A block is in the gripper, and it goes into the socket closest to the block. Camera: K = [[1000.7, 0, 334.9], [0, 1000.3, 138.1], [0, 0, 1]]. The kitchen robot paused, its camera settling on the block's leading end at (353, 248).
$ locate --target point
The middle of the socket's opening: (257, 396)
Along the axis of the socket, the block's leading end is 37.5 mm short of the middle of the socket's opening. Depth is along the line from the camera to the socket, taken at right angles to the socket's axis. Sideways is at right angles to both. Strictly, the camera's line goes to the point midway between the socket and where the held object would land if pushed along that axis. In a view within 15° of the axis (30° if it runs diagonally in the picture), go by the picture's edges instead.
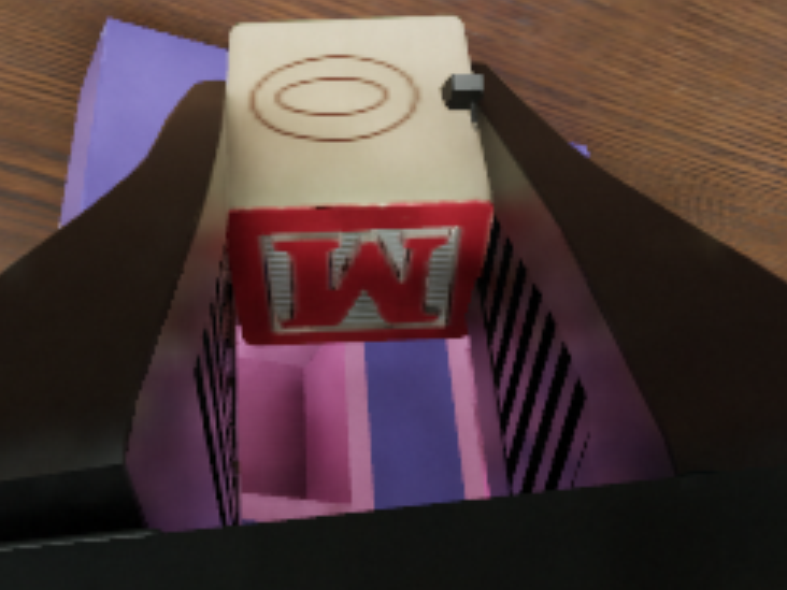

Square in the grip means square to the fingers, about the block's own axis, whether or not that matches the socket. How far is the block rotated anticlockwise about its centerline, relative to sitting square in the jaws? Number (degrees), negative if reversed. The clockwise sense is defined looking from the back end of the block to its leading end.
0

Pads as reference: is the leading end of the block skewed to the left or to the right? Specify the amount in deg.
0°

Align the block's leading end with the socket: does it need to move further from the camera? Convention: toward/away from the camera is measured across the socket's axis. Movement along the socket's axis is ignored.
no

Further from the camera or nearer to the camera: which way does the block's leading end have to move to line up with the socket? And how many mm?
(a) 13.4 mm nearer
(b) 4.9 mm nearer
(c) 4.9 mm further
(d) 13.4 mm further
b
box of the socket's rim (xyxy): [155, 293, 351, 505]
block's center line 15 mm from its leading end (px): (352, 182)
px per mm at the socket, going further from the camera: 5.4
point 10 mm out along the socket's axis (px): (280, 370)
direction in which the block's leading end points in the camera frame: [0.02, 0.65, 0.76]
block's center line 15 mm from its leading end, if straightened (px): (401, 189)
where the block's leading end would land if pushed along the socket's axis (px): (258, 362)
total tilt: 25°
